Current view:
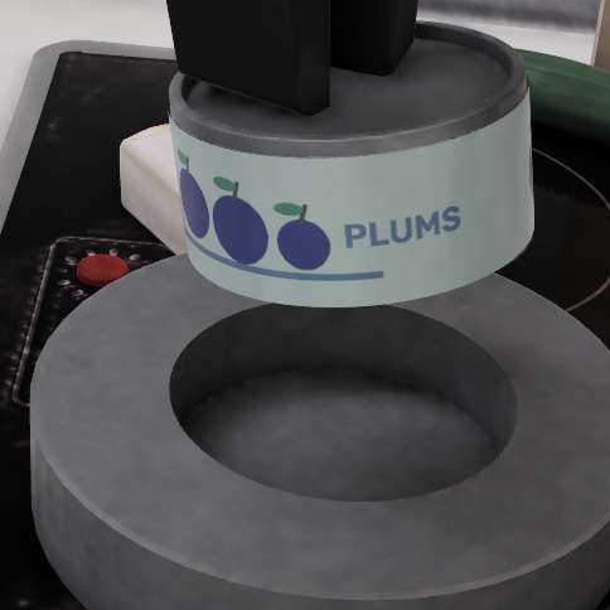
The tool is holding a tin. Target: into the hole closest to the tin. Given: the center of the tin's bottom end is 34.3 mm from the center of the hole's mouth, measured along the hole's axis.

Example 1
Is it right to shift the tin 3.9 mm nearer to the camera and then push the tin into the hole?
Not yet. Swing the tin's tail end 9.7° to the right and 5.8° nearer to the camera, pivoting on its lower end. Then make that move, and push it straight in.
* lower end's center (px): (361, 229)
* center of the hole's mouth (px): (345, 392)
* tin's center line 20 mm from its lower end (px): (352, 127)
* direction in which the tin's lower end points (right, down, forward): [0.04, 0.88, 0.48]
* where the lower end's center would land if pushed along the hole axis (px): (346, 380)
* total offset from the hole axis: 3.9 mm
